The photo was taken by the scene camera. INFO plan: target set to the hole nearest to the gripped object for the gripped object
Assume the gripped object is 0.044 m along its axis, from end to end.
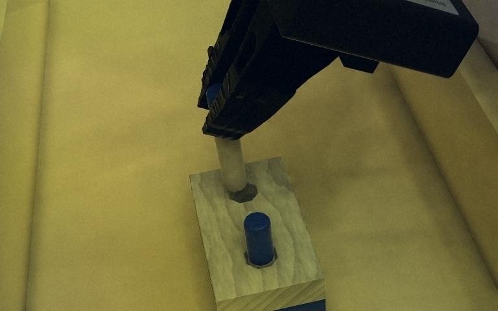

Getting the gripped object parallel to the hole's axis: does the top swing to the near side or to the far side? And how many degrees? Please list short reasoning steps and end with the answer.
If it were straight, the gripped object would be seen about 47° from end-on
It's seen about 46° from end-on
Its top leans 47 - 46 = 1° to the near side, so its leading end points to the far side
Answer: far side, 1°
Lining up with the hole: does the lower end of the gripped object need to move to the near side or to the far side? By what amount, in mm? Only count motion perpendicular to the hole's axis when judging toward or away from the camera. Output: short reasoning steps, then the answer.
Leading end at (235, 183), hole at (242, 191)
Gap along the axis ≈ 0.3 mm
Pushed straight in, it lands at (235, 184)
Its miss has a component of 8.2 px to the far side
Scale that way ≈ 1.88 px/mm
Offset = 8.2 / 1.88 = 4.4 mm
Answer: near side, 4.4 mm
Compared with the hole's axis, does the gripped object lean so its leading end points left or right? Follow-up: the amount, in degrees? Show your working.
Leading end at (235, 183)
30 mm back along its center line: (224, 121)
If it were straight, that would be at (226, 121)
The difference has a component of 2.0 px left
At about 2.91 px/mm, that's 2.0 / 2.91 = 0.7 mm
Its top leans asin(0.7 / 30) = 1° that way, so its leading end points right
Answer: right, 1°
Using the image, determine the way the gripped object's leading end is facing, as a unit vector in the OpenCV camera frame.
[0.11, 0.73, 0.67]
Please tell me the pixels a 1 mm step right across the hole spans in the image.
2.7
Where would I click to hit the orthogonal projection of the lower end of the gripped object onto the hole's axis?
(242, 191)
